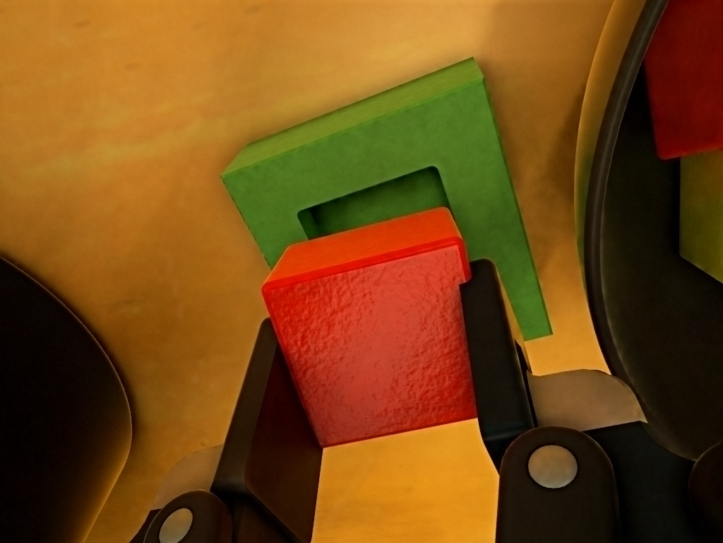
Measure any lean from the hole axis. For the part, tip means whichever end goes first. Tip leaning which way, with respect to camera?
Away from the camera.

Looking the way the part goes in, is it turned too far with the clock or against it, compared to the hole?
With it

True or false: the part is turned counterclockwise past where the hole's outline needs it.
False

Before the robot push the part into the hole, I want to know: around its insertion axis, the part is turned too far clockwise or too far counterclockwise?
Too far clockwise

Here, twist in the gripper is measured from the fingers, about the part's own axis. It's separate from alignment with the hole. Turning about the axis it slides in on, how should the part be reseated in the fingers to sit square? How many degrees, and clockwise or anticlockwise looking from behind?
4.8 degrees anticlockwise

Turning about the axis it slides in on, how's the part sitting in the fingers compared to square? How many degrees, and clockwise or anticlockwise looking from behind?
4.8 degrees clockwise

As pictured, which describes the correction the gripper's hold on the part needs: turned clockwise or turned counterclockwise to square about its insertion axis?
It needs to be turned counterclockwise.
